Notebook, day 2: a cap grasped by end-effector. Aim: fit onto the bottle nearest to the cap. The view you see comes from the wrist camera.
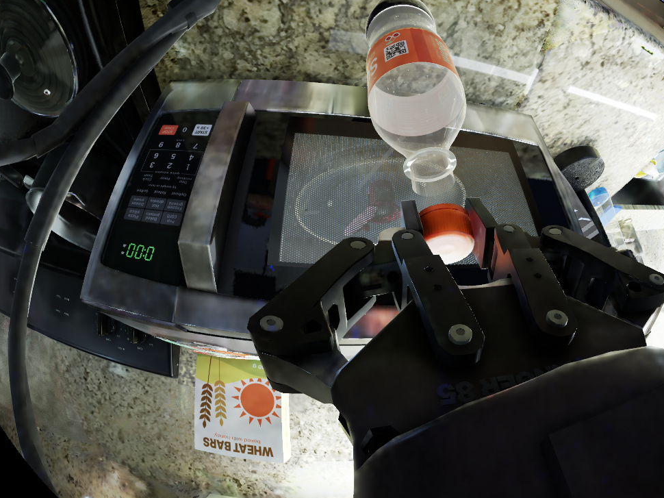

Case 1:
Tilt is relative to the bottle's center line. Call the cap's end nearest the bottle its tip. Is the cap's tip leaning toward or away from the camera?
It's leaning away from the camera.

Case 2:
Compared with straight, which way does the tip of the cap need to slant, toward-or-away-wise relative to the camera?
Toward the camera

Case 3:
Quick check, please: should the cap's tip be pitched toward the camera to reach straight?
Yes

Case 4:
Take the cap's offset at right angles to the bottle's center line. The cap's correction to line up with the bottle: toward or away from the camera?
Away
